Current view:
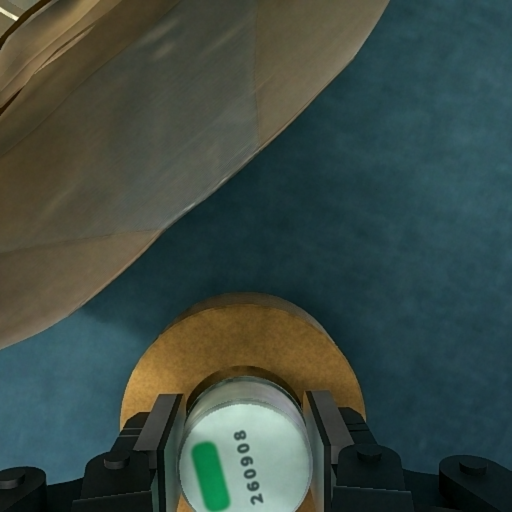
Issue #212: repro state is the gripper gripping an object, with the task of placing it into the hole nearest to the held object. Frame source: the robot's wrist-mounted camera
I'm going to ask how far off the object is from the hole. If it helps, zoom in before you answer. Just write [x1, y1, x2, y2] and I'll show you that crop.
[150, 270, 380, 500]
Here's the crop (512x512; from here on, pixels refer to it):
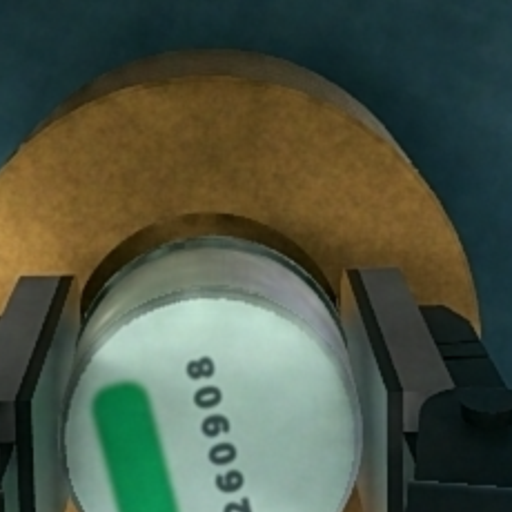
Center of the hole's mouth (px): [207, 349]
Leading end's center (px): [211, 372]
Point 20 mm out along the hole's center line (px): [205, 411]
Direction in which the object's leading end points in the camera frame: [-0.01, -0.04, 1.00]
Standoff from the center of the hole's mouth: 13 mm
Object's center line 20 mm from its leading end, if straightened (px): [210, 443]
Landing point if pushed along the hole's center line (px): [212, 334]
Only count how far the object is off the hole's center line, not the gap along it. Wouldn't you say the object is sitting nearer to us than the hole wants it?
Yes
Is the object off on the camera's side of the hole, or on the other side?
the camera's side
